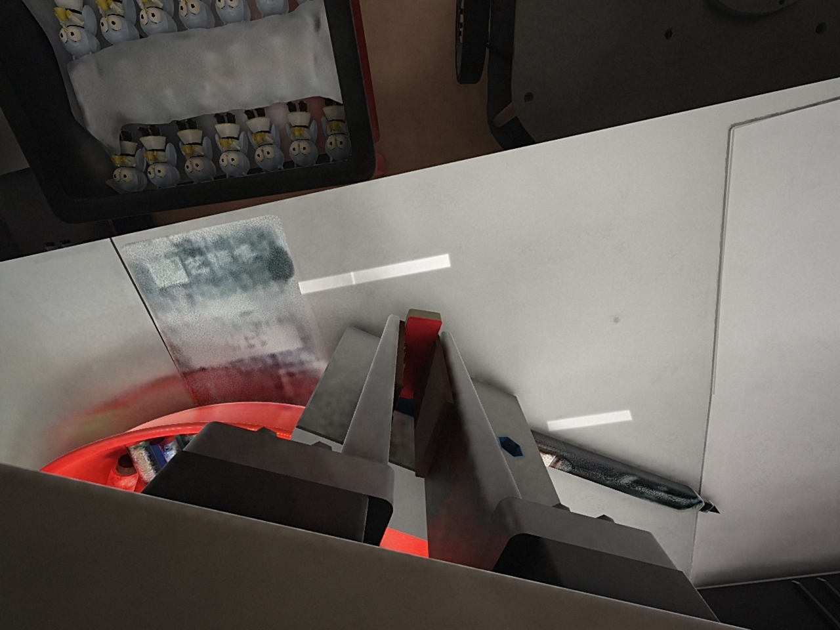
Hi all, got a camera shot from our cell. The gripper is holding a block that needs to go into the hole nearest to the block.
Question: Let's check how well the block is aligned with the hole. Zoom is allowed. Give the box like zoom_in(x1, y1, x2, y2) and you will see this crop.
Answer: zoom_in(330, 250, 520, 440)
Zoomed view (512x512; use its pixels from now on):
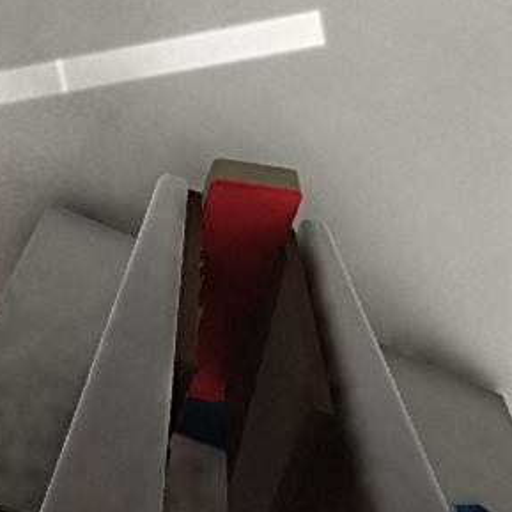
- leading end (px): (181, 379)
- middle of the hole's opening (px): (199, 414)
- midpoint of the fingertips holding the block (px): (215, 285)
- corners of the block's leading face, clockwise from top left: (147, 352), (218, 372), (218, 408), (142, 388)
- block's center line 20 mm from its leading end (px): (224, 260)
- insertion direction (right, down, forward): [-0.43, 0.84, 0.33]
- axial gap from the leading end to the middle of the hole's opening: 2.5 mm
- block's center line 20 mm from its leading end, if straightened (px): (240, 268)
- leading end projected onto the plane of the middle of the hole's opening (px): (175, 392)
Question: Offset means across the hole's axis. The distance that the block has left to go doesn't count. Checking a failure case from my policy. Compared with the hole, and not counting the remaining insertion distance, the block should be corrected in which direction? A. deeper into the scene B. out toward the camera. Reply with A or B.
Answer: B
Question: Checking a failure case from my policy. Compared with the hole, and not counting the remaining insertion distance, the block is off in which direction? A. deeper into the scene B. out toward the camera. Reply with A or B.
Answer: A
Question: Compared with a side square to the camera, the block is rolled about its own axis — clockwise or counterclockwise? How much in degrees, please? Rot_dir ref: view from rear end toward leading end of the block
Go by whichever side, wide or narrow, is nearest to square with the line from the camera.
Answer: 8° counterclockwise
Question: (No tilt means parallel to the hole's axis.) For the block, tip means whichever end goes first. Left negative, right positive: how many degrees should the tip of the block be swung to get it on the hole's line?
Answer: -7°
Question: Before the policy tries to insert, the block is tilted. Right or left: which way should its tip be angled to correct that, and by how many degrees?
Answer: Left, 7 degrees
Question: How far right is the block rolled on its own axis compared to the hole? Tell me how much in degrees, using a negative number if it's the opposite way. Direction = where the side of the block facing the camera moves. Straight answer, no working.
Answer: 1
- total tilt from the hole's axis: 7°
